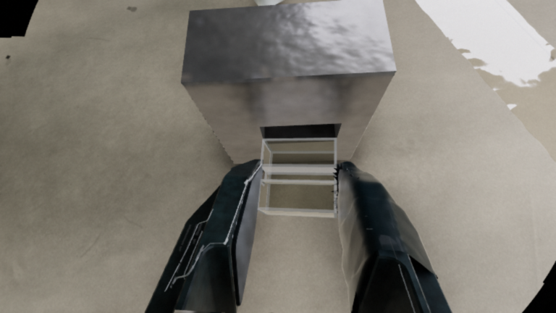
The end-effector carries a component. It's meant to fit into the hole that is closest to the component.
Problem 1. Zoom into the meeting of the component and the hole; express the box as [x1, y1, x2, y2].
[200, 50, 370, 220]
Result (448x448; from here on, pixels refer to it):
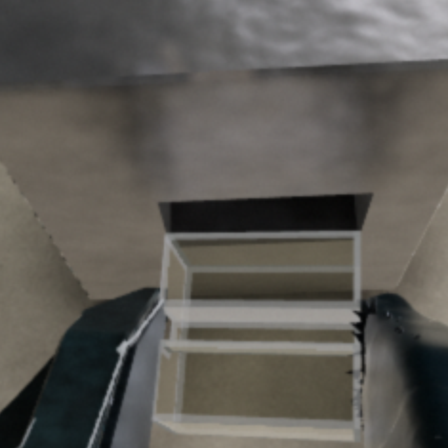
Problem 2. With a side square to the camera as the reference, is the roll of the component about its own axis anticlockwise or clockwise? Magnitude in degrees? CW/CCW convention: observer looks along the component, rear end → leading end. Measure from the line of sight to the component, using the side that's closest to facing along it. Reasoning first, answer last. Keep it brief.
Across its leading end, its midline runs from [176, 251] to [360, 249]
Square to the camera, that would run from [174, 246] to [360, 254]
So it's rolled about 8° anticlockwise
So: 8° anticlockwise
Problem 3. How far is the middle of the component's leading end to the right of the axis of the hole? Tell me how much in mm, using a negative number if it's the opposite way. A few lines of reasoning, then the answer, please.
Leading end at [266, 250], hole at [264, 222]
Gap along the axis ≈ 2.7 mm
Pushed straight in, it lands at [265, 234]
Its miss has a component of 0.9 px to the right
Scale that way ≈ 6.51 px/mm
Offset = 0.9 / 6.51 = 0.1 mm
So: 0.1
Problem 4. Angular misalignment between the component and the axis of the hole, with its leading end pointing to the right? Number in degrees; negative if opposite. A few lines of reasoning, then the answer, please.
Leading end at [266, 250]
20 mm back along its center line: [261, 377]
If it were straight, that would be at [272, 376]
The difference has a component of 11.6 px to the left
At about 6.83 px/mm, that's 11.6 / 6.83 = 1.7 mm
Its rear end leans asin(1.7 / 20) = 5° that way, so its leading end points to the right
So: 5
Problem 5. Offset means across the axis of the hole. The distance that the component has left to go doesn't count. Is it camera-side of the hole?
No.
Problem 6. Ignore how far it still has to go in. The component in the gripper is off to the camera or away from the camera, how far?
Away from the camera, 4.5 mm.
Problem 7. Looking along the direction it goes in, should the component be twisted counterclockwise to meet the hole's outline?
No.
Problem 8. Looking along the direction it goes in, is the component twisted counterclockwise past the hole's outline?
Yes.
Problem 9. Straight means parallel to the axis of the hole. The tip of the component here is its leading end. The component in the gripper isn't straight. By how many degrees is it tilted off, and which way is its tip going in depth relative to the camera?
2°, tip toward the camera
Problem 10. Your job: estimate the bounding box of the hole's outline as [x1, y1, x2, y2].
[157, 192, 373, 247]
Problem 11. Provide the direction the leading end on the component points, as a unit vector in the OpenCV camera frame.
[0.07, -0.95, 0.31]
